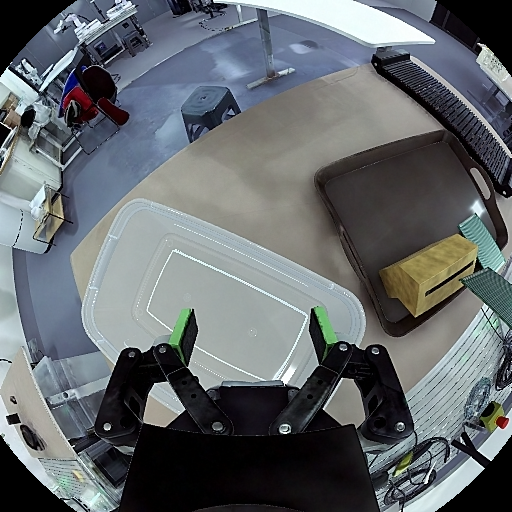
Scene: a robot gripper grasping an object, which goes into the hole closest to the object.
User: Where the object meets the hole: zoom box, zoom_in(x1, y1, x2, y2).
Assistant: zoom_in(380, 210, 490, 320)
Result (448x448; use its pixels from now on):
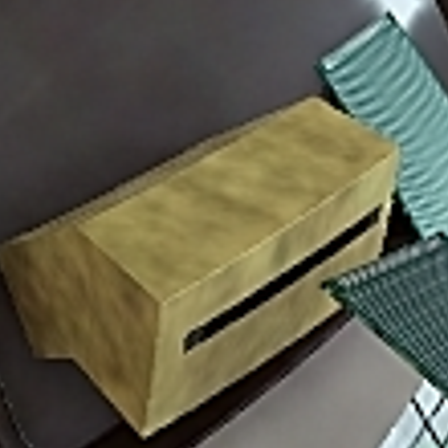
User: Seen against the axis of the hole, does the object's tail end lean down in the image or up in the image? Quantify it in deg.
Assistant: Down, 0.1°
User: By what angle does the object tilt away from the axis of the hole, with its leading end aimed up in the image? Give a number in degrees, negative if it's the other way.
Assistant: 0.1
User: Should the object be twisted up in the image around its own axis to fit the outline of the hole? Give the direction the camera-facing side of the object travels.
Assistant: No
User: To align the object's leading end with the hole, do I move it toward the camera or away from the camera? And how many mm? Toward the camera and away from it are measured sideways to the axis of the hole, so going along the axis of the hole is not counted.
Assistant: Hard to tell from this view: somewhere between 10 mm toward and 3 mm away. I'd look again from closer, or from another side.
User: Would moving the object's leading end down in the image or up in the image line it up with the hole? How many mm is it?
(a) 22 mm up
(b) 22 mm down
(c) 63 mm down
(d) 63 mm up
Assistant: b
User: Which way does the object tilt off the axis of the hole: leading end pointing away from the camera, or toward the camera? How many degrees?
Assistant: Toward, 0.8°
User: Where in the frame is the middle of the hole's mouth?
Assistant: [293, 274]
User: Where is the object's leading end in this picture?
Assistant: [387, 256]
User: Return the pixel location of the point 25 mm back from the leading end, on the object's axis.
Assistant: [444, 301]
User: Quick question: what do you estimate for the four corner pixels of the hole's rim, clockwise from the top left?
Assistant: [203, 325], [370, 213], [367, 229], [200, 342]
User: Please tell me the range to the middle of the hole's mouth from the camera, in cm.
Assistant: 30.5 cm
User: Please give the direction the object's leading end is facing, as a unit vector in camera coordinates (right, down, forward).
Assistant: [-0.08, -0.45, 0.89]
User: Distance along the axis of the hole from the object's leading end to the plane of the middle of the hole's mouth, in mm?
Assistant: 23 mm
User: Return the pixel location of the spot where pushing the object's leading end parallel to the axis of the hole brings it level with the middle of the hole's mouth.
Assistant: [337, 219]
